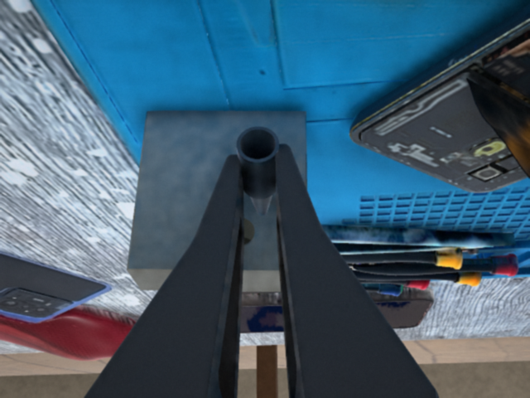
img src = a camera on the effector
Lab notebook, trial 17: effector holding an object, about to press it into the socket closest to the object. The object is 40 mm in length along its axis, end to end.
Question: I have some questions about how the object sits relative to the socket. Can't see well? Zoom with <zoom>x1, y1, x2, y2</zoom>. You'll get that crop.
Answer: <zoom>200, 160, 320, 280</zoom>
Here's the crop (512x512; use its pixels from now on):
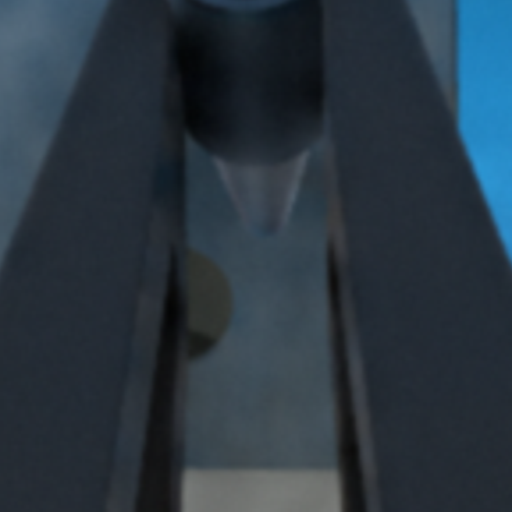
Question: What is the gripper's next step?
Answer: Shift the object 8 mm to the left and 4 mm toward the viewer. Then guide it straight in.
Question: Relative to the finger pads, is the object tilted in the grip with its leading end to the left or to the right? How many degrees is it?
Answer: 0°
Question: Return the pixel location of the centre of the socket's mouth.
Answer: [164, 304]
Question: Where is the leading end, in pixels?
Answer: [265, 221]
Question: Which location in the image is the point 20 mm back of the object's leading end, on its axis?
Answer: [259, 92]
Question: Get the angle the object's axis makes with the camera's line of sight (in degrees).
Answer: 24°
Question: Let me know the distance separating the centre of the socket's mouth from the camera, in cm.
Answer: 18.0 cm
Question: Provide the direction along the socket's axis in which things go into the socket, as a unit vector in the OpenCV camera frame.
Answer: [0.02, 0.43, 0.90]
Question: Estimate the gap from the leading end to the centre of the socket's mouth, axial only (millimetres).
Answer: 5 mm
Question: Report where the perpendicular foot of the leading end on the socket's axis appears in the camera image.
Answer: [160, 279]
